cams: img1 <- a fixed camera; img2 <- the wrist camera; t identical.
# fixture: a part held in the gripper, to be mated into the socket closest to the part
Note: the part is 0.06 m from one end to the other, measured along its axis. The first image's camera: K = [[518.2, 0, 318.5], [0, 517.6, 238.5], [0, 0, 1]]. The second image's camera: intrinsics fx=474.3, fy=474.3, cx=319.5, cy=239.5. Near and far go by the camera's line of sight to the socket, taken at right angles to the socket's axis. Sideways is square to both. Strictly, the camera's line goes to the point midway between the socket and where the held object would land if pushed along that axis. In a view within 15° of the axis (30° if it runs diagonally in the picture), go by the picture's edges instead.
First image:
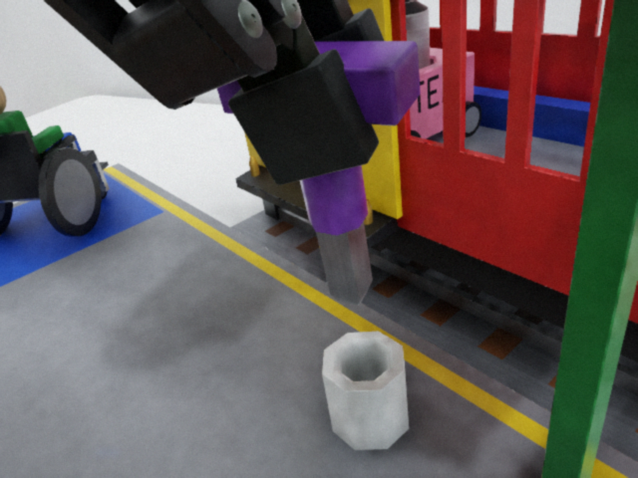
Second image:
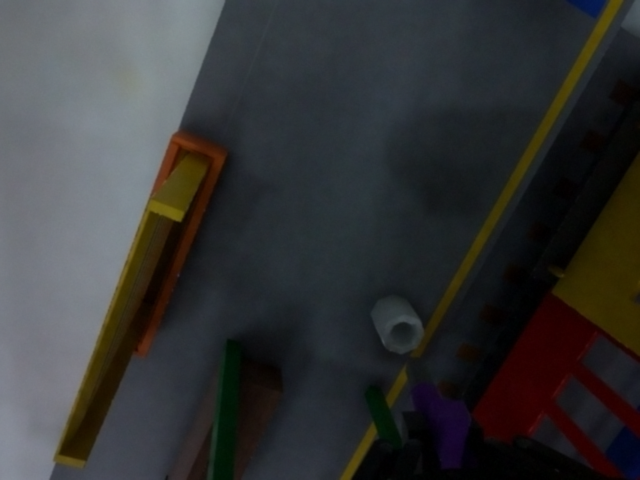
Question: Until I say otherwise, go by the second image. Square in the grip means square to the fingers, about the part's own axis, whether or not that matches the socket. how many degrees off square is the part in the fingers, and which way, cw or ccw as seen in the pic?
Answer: 6° cw
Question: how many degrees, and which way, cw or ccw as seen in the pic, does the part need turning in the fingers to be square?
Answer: 6° ccw
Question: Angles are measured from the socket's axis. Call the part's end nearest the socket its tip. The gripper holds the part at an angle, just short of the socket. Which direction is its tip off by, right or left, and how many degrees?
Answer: Right, 6 degrees
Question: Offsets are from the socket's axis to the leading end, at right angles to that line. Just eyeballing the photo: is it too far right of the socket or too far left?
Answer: It's too far left.
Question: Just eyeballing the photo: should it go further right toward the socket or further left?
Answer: It should go further right.
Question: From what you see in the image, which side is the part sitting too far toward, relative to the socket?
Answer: The left
